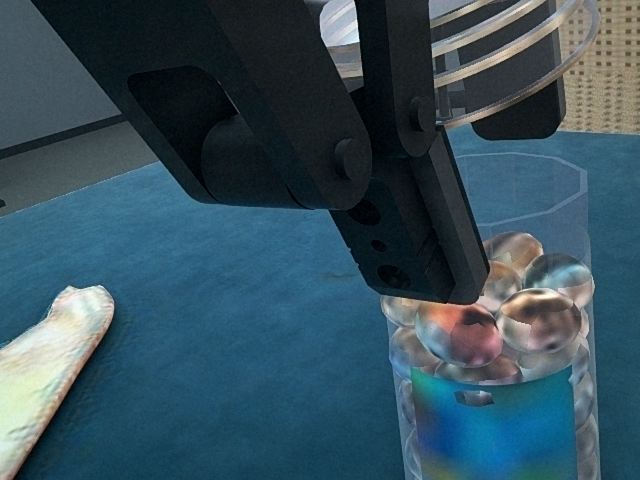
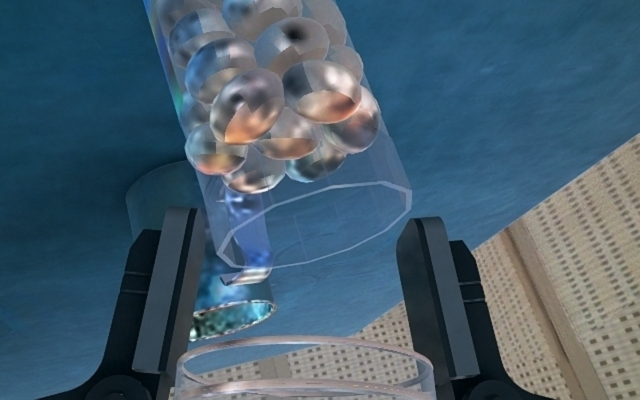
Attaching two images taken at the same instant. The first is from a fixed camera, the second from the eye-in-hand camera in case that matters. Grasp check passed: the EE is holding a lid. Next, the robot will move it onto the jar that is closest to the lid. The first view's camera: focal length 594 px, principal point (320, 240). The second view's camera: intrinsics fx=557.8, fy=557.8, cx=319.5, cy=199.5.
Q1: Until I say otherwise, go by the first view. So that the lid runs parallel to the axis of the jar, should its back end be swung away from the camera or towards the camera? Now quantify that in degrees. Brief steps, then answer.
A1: If it were straight, the lid would be seen about 81° from end-on
It's seen about 68° from end-on
Its back end leans 81 - 68 = 13° towards the camera, so its leading end points away from the camera
Answer: 13° away
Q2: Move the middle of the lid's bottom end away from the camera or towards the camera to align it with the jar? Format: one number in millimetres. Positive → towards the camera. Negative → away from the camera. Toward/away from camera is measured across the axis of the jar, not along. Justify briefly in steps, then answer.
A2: The first view: leading end at (448, 62), jar at (475, 184)
The second view: leading end at (305, 368), jar at (317, 230)
Let g be the gap along the axis, d the offset away from the first view's camera, and s the offset to the right in the first view
s ≈ -3.5 mm
In the first view it looks 24.5 mm out along the axis: 0.94 g + 0.34 d = 24.5
In the second view it looks -11.5 mm across the axis (right is positive): 0.98 d + 0.22 s = -11.5
Solving: g = 30.0 mm, d = -10.9 mm
Answer: -10.9
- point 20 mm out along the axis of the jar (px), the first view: (468, 99)
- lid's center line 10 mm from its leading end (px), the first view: (433, 14)
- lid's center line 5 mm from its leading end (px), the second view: (304, 392)
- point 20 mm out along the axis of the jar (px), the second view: (342, 310)
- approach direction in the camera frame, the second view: [-0.28, -0.88, 0.37]
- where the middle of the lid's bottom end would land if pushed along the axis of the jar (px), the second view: (271, 243)
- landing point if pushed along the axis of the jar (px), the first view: (460, 203)
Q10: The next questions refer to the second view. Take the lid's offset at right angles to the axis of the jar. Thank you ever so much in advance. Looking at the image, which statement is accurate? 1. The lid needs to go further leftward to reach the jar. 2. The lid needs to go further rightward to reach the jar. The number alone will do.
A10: 2
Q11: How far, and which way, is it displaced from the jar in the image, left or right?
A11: 11.5 mm left
